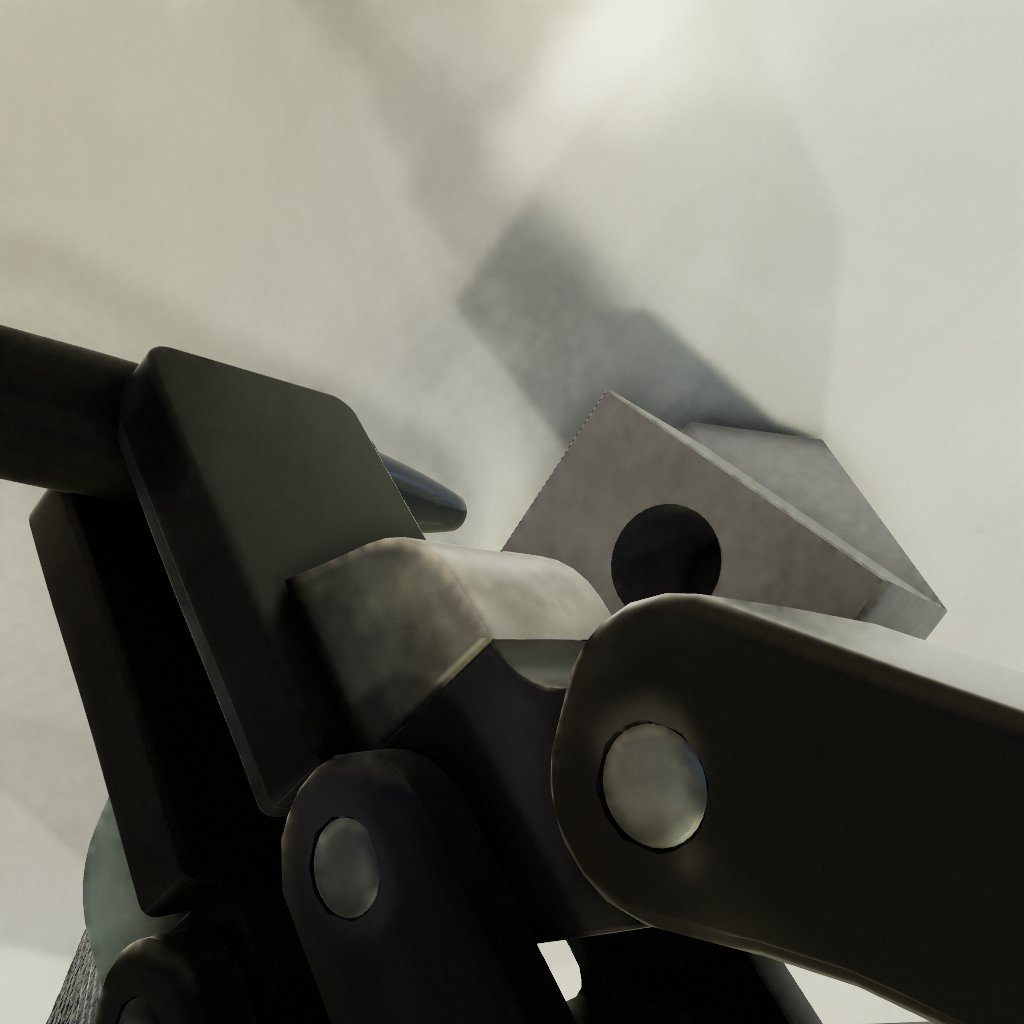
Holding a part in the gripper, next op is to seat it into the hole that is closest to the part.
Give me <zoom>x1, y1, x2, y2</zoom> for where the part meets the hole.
<zoom>420, 320, 920, 820</zoom>
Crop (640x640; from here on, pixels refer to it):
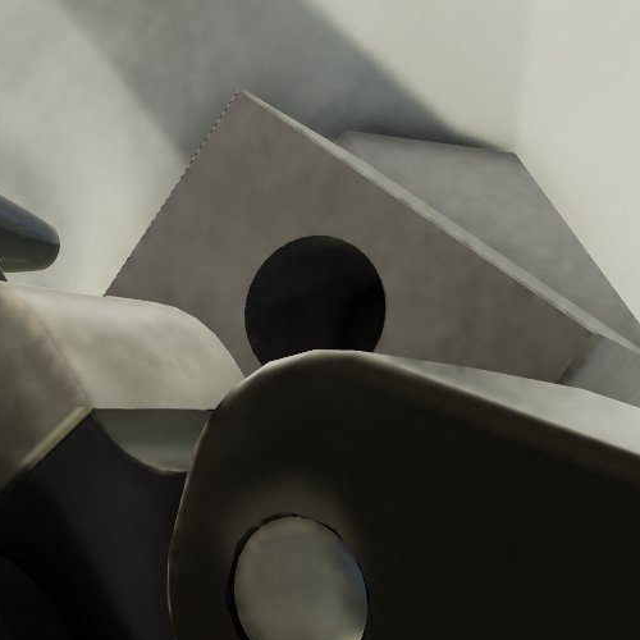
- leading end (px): (45, 248)
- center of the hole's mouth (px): (312, 310)
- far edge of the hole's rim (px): (248, 291)
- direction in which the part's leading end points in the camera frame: [0.62, 0.18, 0.76]
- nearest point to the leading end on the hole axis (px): (148, 257)
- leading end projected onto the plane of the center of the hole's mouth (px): (221, 300)

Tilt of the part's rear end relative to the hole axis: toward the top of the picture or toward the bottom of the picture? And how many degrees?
2° down

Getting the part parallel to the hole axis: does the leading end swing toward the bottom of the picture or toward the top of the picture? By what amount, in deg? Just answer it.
2° down

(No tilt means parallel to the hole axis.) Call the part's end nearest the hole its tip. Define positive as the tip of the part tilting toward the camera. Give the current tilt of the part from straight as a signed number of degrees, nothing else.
4

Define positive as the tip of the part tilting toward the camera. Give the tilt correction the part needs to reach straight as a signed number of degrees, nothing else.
-4

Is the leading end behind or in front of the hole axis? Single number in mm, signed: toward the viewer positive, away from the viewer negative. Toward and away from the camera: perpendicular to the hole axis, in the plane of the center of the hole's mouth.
-11.2

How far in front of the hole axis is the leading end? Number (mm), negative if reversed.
-11.2
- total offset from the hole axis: 11.3 mm
